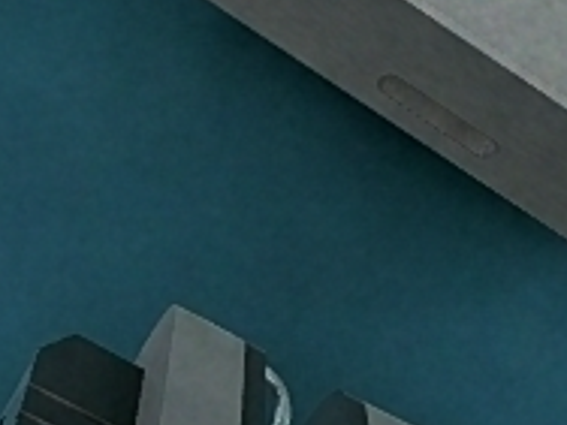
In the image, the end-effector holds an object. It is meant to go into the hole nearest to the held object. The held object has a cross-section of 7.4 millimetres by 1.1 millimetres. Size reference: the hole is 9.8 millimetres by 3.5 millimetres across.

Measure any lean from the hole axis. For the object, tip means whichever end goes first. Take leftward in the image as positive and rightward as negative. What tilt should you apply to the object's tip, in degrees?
-6°

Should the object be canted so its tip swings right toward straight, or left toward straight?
Right

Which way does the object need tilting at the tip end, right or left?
Right

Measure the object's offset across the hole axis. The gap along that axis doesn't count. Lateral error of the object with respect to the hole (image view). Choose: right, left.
Left

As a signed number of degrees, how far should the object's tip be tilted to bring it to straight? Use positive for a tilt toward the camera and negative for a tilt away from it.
+10°

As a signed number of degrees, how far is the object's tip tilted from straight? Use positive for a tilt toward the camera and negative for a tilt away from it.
-10°

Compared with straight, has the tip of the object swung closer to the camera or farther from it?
farther
